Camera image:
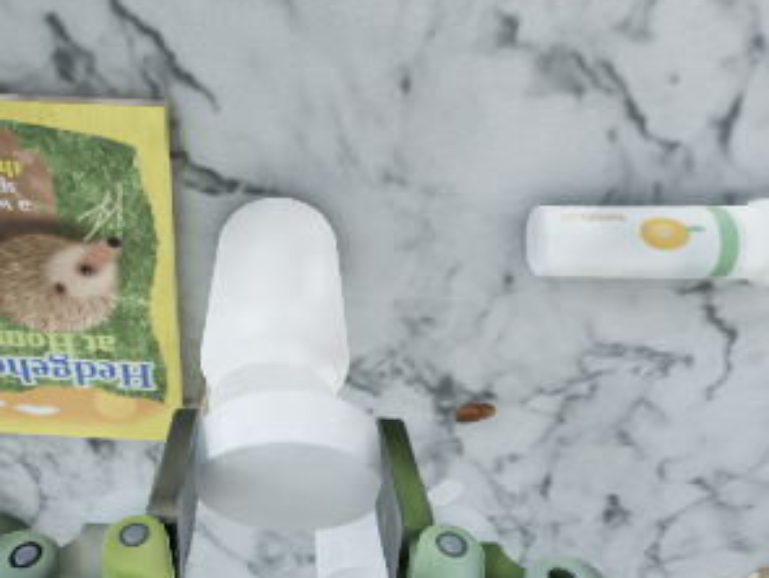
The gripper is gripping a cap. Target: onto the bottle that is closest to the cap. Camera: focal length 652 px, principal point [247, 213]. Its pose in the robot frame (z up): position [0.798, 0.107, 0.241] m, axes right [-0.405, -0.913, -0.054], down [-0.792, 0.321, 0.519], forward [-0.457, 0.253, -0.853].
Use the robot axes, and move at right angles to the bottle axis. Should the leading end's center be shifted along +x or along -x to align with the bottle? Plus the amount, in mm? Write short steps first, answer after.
Move right ≈ -4.5 mm, along [-0.39, -0.92, 0.00]
Move to the far side ≈ 25.1 mm, along [-0.92, 0.39, 0.00]
x: -4.5 × -0.39 + 25.1 × -0.92 = -21.3 mm
Answer: 21.3 mm -x

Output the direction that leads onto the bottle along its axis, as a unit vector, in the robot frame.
[0.00, 0.00, -1.00]

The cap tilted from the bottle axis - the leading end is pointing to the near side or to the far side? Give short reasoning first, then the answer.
If it were straight, the cap would be seen about 51° from end-on
It's seen about 61° from end-on
Its tail end leans 61 - 51 = 10° to the far side, so its leading end points to the near side
Answer: near side

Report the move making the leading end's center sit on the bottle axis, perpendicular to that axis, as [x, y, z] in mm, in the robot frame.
[-21.3, 14.0, 0.0]

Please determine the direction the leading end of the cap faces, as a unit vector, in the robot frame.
[0.16, -0.07, -0.98]

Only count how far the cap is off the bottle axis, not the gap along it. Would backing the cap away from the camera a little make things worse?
No

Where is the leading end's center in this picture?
[288, 442]

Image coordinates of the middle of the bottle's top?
[273, 408]

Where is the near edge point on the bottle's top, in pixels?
[273, 360]

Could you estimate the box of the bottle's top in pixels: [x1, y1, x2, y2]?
[209, 361, 337, 450]

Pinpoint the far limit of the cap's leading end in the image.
[287, 485]

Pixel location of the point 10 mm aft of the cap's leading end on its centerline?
[288, 479]

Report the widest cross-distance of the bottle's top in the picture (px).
128

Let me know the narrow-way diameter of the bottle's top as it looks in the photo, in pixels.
89

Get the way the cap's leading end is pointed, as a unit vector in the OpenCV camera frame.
[0.05, -0.66, 0.75]

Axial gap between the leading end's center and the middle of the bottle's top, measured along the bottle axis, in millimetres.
33.7 mm

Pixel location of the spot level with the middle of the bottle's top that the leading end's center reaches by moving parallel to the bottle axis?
[288, 350]

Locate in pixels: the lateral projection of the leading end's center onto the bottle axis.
[270, 502]
